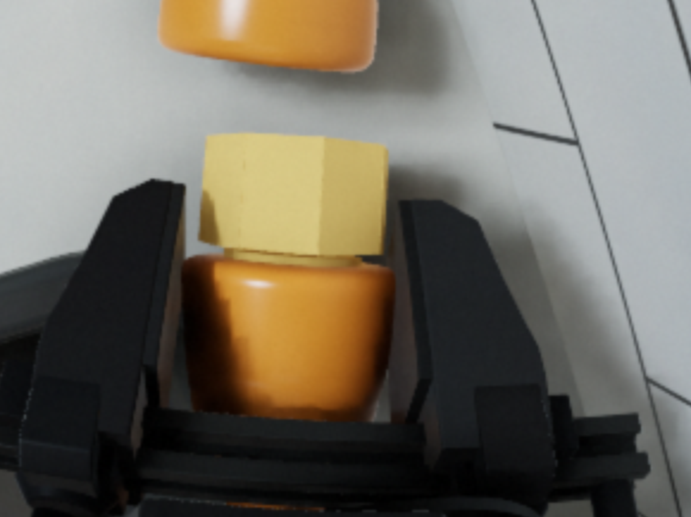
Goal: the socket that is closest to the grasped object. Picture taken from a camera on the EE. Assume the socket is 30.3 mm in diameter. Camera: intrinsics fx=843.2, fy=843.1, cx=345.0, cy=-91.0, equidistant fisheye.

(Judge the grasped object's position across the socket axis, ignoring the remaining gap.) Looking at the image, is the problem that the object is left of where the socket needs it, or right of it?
It's right of it.
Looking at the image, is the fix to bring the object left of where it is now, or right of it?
The fix is to bring it left.
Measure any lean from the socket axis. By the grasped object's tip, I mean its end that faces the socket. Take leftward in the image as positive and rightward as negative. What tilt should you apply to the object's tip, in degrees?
-2°
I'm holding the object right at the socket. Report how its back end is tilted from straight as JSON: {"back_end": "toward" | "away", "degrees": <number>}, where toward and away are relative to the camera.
{"back_end": "toward", "degrees": 12}
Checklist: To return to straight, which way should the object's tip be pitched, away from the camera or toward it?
The tip should be pitched 12° toward the camera.
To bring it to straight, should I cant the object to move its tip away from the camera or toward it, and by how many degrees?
Tip toward the camera, 12°
